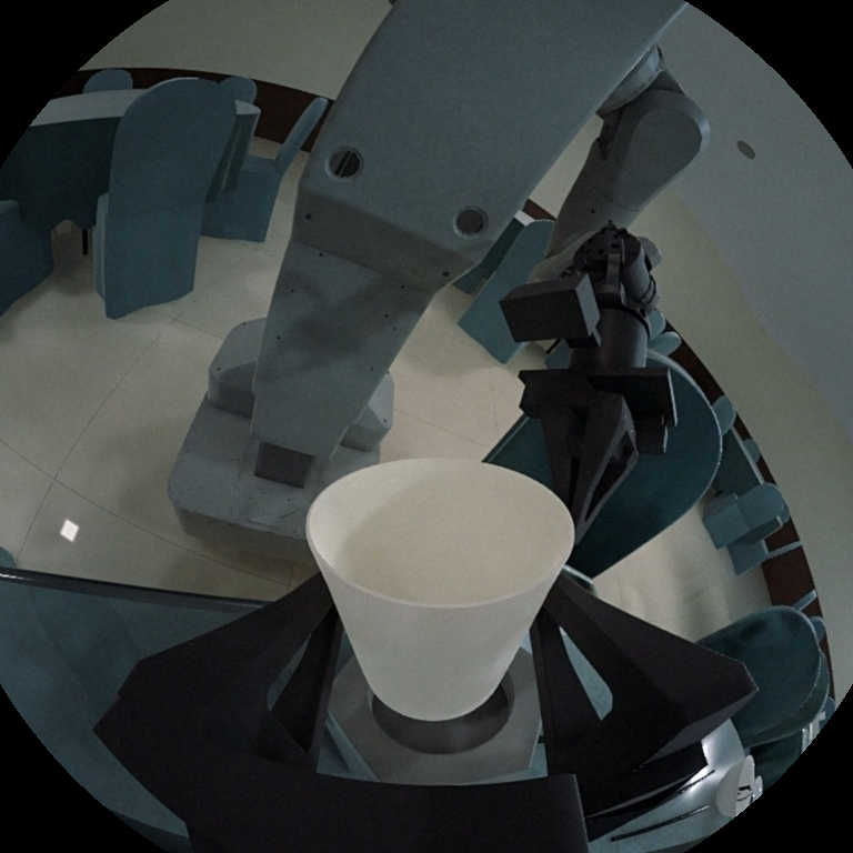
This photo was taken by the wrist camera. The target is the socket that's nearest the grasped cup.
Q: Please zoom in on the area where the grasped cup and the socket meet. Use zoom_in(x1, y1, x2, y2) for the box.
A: zoom_in(190, 470, 540, 820)
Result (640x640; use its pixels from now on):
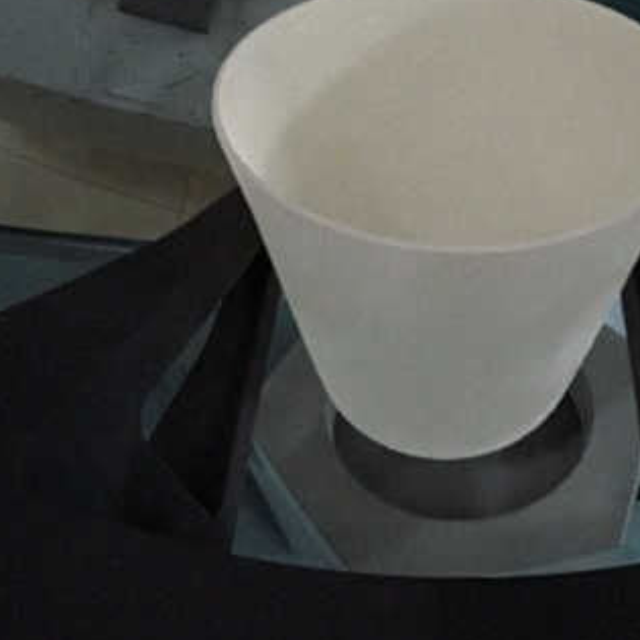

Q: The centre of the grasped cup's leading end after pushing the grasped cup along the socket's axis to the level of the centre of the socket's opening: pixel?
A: x=442, y=393

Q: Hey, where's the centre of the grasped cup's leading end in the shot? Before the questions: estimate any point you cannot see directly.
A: x=444, y=359

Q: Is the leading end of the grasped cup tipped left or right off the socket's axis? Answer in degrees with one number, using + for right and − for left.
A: 0

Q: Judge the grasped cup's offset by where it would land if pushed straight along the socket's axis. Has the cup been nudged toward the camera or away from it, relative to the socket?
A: Away from it

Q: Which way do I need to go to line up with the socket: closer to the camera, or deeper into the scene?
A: Closer to the camera.

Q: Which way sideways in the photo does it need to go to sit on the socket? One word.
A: right

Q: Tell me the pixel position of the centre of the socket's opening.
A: x=460, y=403

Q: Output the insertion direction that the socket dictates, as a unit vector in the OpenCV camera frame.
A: [-0.01, 0.95, 0.31]
